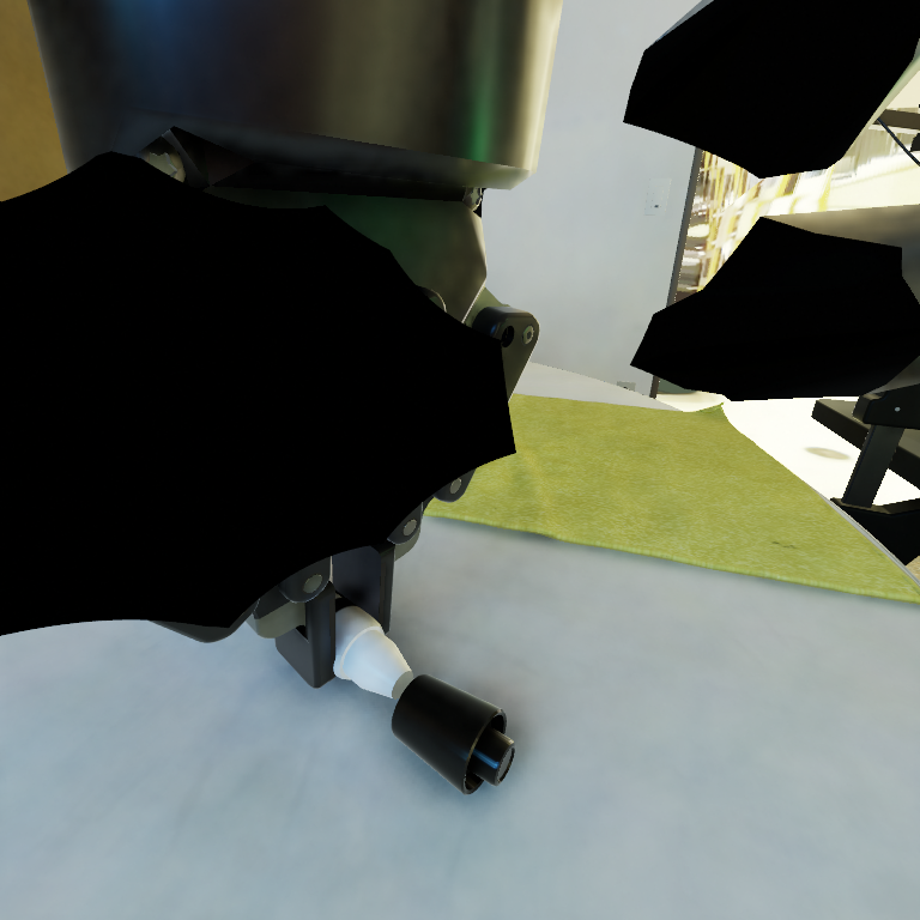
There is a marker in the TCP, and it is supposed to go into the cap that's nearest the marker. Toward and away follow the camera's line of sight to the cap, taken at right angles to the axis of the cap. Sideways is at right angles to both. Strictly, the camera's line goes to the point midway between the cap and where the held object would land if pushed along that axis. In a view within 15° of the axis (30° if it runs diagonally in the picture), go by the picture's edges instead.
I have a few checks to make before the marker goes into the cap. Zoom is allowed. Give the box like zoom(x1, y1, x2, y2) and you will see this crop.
zoom(310, 610, 480, 780)
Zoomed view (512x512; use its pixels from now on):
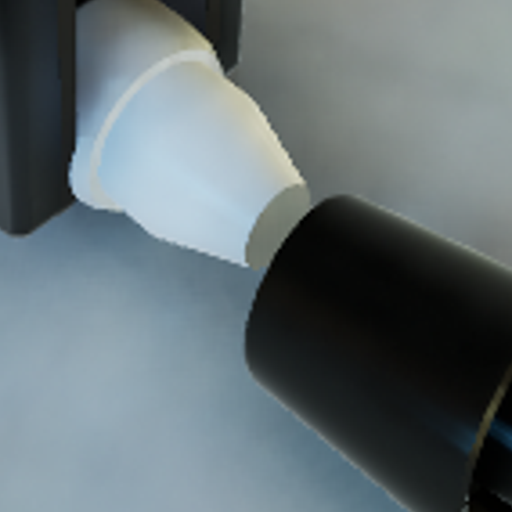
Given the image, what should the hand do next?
Swing the marker's tail end 6 degrees toward the bottom of the picture, pivoting on its leading end. Move the marker 2.8 mm toward the bottom of the picture and 0.5 mm to the near side. Then push it straight in.
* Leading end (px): [277, 226]
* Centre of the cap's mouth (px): [306, 285]
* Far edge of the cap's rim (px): [337, 304]
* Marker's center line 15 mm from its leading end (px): [167, 136]
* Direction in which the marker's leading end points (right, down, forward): [0.76, 0.30, -0.57]
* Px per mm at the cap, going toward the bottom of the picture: 12.9
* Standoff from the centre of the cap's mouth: 5.5 mm
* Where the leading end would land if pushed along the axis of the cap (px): [325, 255]
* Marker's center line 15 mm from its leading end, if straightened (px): [157, 151]
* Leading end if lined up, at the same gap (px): [258, 254]
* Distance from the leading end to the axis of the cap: 2.8 mm
